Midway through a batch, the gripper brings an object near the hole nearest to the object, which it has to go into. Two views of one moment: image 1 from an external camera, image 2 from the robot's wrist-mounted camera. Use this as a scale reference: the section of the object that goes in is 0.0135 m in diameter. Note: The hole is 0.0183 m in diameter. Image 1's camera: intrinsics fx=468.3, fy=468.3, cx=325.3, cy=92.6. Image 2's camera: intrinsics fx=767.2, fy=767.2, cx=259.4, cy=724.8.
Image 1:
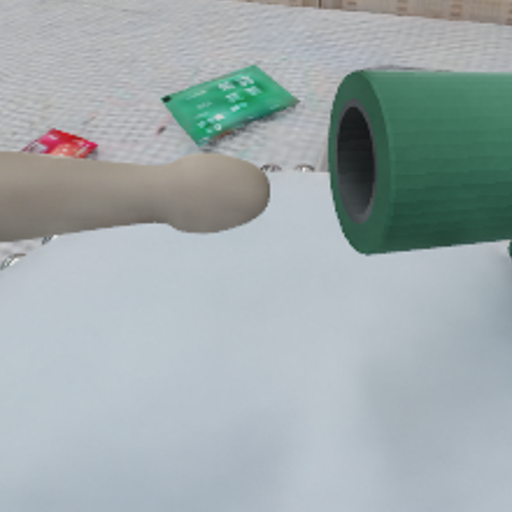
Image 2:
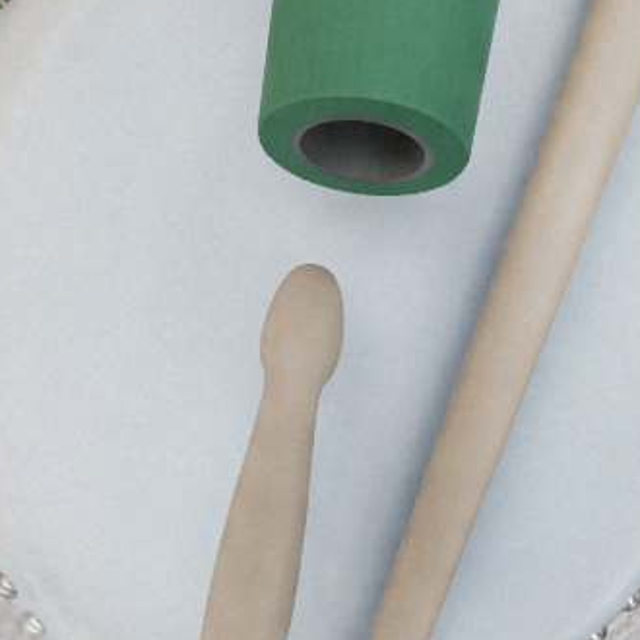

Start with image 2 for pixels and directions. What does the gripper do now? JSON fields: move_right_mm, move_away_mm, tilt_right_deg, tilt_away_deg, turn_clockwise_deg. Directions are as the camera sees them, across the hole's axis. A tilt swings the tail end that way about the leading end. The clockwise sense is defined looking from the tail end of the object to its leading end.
{"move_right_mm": 4.3, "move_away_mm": -8.1, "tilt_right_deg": 3, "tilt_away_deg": 1, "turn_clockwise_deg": 0}
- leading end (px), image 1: [269, 191]
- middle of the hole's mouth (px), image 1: [353, 160]
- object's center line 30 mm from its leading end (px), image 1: [83, 194]
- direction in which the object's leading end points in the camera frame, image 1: [0.97, 0.03, 0.24]
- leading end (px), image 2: [315, 266]
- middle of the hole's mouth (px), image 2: [361, 152]
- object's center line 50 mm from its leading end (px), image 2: [255, 580]
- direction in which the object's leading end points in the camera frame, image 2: [0.19, -0.95, -0.26]
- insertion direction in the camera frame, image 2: [0.14, -0.95, -0.28]
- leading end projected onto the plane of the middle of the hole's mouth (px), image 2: [329, 171]
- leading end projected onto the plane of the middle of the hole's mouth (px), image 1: [340, 187]
